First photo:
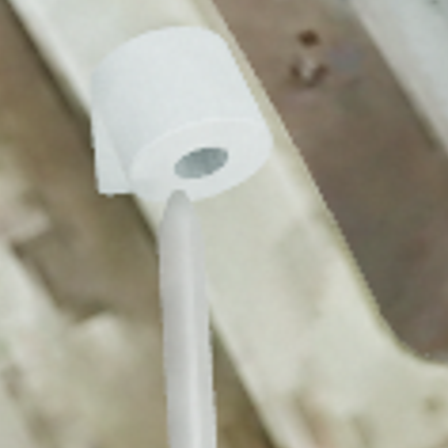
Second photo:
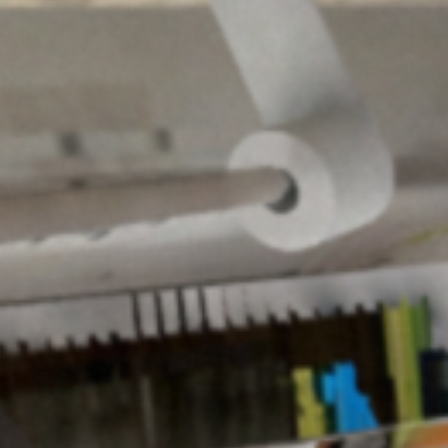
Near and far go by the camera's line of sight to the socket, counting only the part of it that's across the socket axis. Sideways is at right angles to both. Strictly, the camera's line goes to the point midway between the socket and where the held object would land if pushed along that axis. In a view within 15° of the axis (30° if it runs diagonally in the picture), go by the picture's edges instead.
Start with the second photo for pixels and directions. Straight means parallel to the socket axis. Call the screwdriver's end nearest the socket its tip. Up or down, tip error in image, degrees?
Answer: Down 5°

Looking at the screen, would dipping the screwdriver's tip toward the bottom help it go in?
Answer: No

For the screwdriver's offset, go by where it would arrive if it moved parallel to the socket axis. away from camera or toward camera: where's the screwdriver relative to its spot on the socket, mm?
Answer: toward camera, 3.9 mm

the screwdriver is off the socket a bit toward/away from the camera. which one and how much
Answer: toward, 3.9 mm

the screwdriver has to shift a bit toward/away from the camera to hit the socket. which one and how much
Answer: away, 3.9 mm

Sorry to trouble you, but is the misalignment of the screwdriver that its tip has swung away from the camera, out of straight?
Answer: Yes

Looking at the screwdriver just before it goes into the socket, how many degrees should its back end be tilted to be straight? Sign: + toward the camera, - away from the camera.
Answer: -15°

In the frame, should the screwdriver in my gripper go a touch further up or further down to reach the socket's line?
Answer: down

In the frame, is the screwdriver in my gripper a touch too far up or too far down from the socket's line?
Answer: up

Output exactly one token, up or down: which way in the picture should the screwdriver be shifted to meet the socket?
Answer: down
